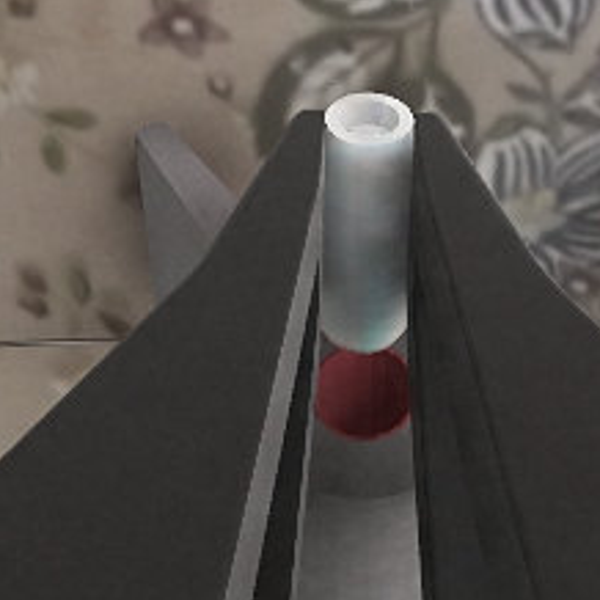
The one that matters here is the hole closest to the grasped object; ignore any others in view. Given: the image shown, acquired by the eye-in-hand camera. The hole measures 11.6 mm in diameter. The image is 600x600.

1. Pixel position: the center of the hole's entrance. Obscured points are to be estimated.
(363, 389)

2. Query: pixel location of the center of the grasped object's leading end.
(362, 321)

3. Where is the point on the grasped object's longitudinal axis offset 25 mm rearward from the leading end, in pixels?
(368, 143)

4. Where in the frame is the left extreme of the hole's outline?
(313, 389)

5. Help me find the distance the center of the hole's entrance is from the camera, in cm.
12.6 cm

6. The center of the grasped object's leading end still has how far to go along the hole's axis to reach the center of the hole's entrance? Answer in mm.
6 mm

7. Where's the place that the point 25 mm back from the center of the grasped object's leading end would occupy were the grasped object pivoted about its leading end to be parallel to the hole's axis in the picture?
(363, 151)

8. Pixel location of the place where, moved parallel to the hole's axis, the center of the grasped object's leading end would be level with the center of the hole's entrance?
(362, 359)

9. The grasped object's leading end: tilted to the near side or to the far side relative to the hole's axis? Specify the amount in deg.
near side, 3°

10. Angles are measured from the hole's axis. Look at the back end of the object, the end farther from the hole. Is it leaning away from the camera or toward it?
Away

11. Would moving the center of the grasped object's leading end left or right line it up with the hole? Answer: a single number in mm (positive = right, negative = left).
0

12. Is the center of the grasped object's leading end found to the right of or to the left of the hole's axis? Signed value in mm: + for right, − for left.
0

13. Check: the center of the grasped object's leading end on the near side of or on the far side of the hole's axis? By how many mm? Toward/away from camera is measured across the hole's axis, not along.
far side, 4 mm

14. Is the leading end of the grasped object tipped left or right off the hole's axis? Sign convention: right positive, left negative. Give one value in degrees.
-1
